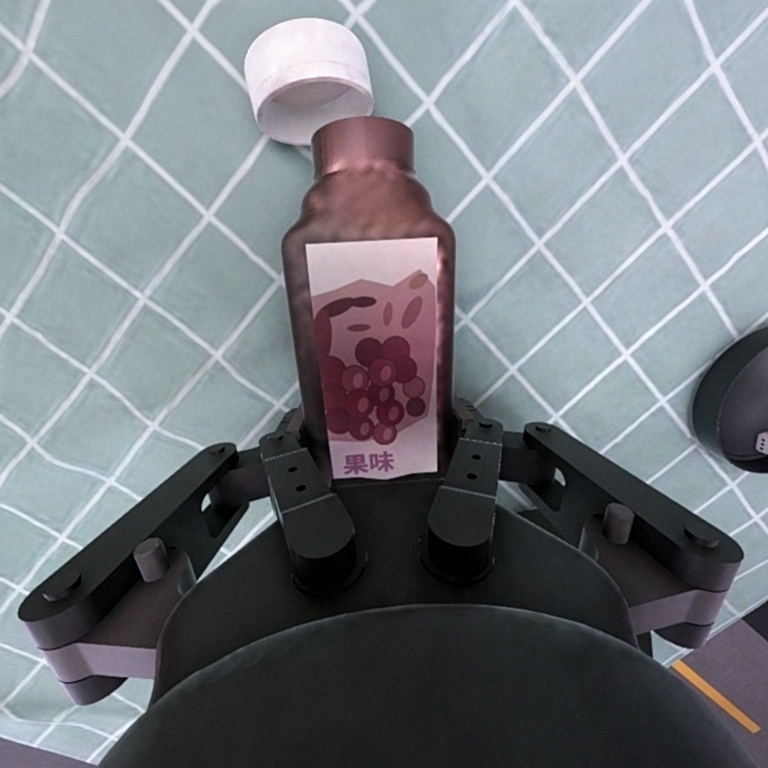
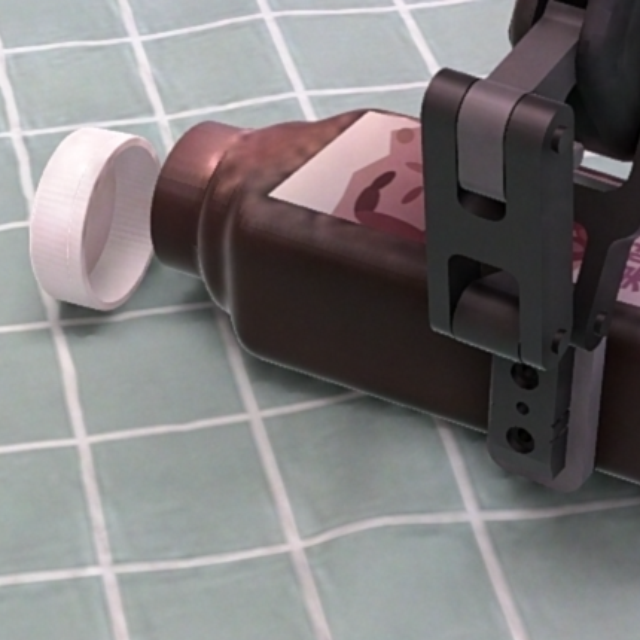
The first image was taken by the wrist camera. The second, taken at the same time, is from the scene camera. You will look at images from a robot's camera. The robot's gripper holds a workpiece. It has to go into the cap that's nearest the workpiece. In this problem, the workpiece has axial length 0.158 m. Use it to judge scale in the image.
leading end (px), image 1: (362, 143)
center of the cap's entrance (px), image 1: (316, 116)
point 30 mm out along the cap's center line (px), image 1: (336, 211)
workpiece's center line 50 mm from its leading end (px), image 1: (372, 291)
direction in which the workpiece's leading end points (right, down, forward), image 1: [-0.06, -0.96, -0.29]
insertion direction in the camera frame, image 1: [-0.18, -0.94, -0.30]
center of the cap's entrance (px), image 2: (123, 224)
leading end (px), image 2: (194, 195)
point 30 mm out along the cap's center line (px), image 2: (240, 250)
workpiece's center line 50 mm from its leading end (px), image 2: (379, 251)
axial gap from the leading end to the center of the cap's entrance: 11.2 mm
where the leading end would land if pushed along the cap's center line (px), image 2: (151, 185)
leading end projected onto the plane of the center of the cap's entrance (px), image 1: (356, 104)
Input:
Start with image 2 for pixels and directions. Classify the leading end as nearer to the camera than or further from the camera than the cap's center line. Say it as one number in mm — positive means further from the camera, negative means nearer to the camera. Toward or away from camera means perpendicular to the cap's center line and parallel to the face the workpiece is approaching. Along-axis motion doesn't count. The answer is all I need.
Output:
10.3
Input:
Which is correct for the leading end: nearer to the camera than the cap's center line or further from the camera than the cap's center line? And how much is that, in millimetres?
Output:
further, 10.3 mm
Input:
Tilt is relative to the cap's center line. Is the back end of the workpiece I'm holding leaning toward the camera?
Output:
Yes.
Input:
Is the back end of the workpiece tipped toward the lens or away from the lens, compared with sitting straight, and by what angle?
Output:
Toward the lens, 6.3°
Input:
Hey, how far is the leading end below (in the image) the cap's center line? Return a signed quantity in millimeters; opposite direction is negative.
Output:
-10.0
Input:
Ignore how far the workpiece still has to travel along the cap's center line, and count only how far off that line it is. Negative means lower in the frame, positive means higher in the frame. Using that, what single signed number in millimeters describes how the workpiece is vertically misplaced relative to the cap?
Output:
+10.0 mm
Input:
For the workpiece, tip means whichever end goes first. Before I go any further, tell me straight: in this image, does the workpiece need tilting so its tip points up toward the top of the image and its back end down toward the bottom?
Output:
No
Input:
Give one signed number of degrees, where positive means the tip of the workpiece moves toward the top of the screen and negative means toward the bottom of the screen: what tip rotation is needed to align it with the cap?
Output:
-3.9
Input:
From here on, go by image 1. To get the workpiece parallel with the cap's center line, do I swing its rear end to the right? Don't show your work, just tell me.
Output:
yes
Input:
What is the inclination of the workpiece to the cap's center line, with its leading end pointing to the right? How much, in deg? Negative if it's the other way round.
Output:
7.4
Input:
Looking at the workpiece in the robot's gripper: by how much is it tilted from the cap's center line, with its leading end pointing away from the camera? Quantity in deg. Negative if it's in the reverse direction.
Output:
0.4
